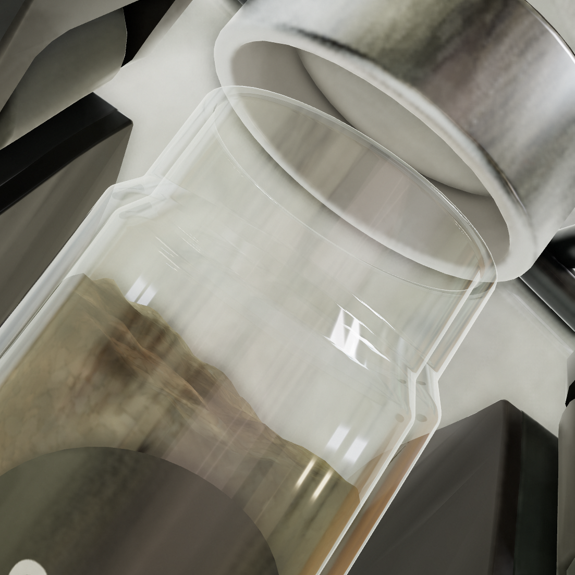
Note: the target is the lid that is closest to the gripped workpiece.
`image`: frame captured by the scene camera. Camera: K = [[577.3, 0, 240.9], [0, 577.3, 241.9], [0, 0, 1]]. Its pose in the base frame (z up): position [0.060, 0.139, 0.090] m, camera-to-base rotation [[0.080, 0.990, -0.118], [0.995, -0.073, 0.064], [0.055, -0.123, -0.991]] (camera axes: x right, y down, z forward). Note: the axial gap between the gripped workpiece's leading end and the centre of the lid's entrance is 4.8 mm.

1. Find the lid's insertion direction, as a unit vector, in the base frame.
[-0.73, 0.69, 0.01]

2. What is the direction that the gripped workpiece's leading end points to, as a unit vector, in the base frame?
[-0.77, 0.64, -0.03]

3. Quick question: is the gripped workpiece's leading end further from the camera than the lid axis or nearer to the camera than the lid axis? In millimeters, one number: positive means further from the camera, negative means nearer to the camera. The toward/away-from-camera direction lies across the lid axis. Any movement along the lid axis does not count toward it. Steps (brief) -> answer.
Leading end at (338, 200), lid at (353, 169)
Gap along the axis ≈ 4.8 mm
Pushed straight in, it lands at (362, 170)
Its miss has a component of 4.7 px nearer to the camera
Scale that way ≈ 2.88 px/mm
Offset = 4.7 / 2.88 = 1.6 mm
Final answer: -1.6

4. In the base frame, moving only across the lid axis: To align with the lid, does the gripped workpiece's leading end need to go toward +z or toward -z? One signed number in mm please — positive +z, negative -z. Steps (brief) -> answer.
Move to the right ≈ -0.9 mm, along [0.69, 0.72, 0.04]
Move further from the camera ≈ 1.6 mm, along [0.02, 0.04, -1.00]
z: -0.9 × 0.04 + 1.6 × -1.0 = -1.6 mm
Final answer: -1.6

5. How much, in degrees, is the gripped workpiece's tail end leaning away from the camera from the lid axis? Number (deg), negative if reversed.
-2
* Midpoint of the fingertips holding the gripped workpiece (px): (130, 487)
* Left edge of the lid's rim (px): (226, 70)
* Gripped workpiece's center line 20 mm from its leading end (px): (239, 342)
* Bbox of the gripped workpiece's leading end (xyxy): [204, 83, 497, 297]
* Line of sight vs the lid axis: 71 degrees
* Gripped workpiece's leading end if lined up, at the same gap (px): (329, 199)
